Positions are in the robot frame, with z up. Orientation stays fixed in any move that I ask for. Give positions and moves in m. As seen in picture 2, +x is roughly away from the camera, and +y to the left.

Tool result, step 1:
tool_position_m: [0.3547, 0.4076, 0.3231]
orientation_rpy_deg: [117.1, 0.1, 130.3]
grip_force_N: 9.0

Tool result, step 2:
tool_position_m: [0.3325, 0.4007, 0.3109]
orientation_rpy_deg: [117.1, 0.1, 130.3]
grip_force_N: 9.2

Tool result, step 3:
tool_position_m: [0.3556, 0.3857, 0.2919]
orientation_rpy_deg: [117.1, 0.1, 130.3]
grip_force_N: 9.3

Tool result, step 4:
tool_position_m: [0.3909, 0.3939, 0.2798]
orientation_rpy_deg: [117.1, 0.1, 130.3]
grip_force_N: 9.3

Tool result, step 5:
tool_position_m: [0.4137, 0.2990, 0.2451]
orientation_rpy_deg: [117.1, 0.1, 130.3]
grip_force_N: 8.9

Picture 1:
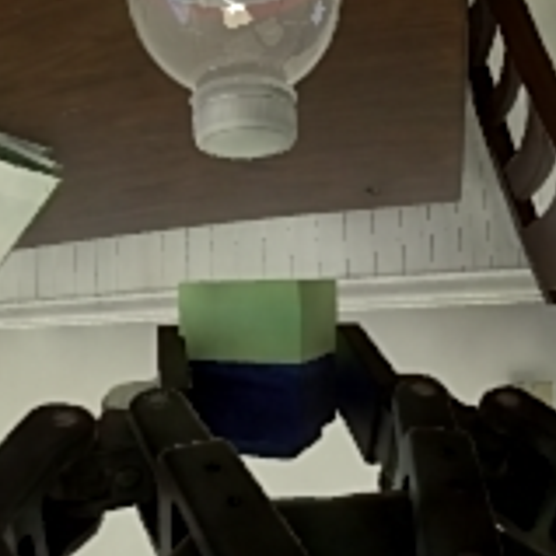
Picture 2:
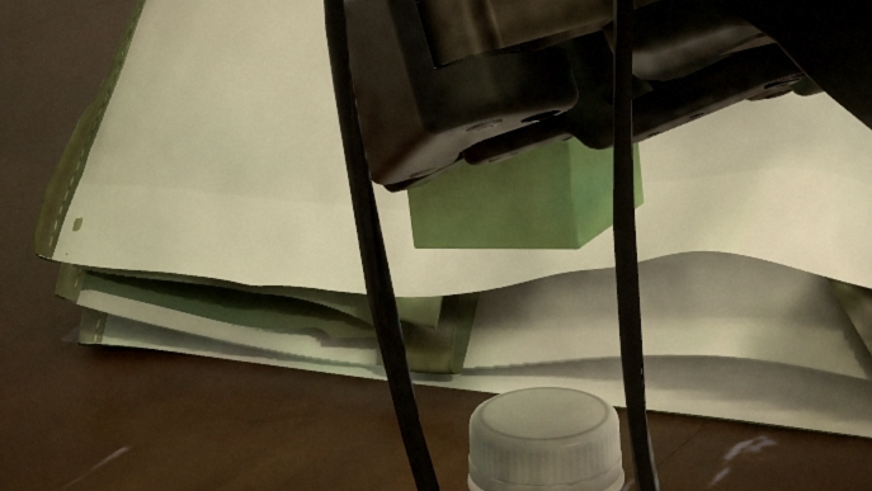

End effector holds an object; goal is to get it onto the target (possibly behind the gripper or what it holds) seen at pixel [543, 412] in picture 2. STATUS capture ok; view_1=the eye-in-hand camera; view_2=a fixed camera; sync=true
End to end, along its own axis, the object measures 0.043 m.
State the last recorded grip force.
8.9 N

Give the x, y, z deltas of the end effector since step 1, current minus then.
[0.0590, -0.1086, -0.0780]
